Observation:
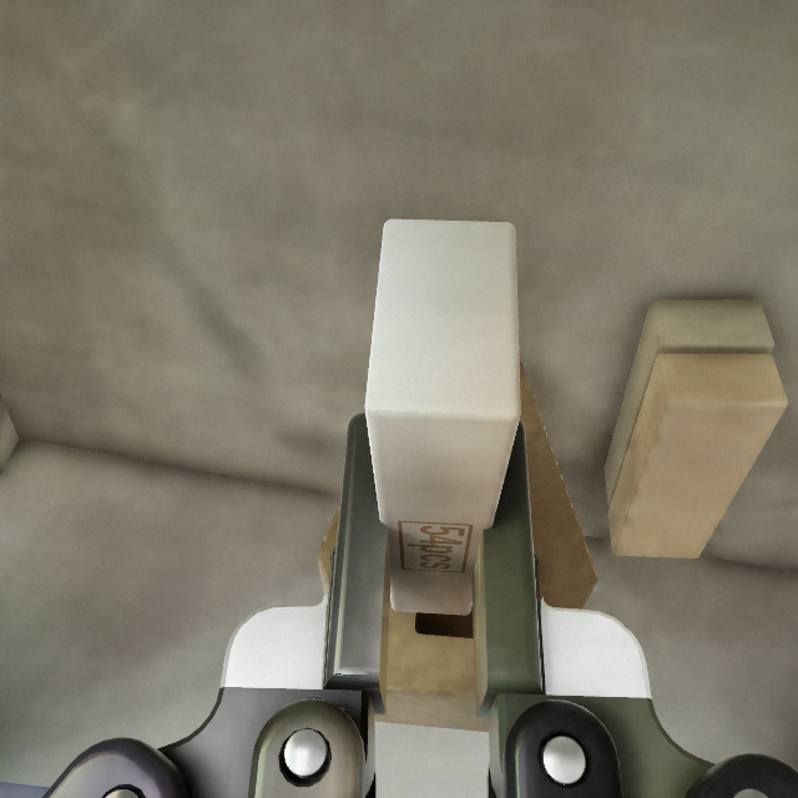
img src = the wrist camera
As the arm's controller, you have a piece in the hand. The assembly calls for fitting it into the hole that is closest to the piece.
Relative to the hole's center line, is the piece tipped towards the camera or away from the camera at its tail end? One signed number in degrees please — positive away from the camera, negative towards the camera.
-8

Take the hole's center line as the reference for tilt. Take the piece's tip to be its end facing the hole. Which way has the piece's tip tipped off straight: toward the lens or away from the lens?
Away from the lens, by 8°.

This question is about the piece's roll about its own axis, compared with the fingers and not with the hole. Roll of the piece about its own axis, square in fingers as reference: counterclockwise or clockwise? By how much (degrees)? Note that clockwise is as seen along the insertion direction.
Clockwise, 2°

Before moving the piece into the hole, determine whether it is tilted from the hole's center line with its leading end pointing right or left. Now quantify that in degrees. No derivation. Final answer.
Right, 1°

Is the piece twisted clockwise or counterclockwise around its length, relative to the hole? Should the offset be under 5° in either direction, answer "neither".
neither

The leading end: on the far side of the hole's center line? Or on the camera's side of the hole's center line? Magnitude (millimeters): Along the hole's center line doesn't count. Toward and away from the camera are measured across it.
Camera's side, 2.3 mm

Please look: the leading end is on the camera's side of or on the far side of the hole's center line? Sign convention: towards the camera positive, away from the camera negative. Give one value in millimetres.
+2.3

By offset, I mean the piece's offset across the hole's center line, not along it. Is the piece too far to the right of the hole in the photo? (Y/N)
N

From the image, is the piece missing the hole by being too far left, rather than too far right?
Yes
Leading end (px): [433, 538]
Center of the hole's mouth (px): [456, 566]
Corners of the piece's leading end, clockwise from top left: [401, 467], [472, 471], [470, 616], [391, 612]
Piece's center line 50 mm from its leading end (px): [440, 412]
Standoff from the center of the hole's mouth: 15.8 mm
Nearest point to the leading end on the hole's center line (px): [462, 532]
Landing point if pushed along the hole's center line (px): [430, 571]
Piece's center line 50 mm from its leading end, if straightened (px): [451, 373]
